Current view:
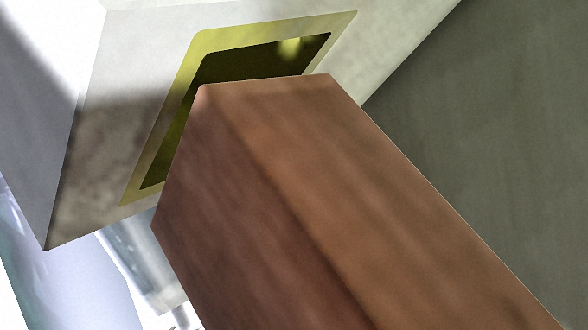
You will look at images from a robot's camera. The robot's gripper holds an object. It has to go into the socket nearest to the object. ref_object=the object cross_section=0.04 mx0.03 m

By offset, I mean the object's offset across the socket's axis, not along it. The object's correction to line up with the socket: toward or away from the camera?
Away

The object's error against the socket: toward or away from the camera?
Toward

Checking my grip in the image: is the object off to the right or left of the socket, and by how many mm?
Left, 3.9 mm

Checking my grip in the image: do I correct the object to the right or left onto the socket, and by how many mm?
Right, 3.9 mm

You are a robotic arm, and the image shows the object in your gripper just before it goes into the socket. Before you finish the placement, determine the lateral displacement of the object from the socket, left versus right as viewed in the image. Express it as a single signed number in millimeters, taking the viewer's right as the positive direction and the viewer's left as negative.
-3.9 mm

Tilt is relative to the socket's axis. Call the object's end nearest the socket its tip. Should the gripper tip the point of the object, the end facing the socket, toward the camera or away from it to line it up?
Toward the camera

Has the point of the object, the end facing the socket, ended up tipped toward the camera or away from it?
Away from it
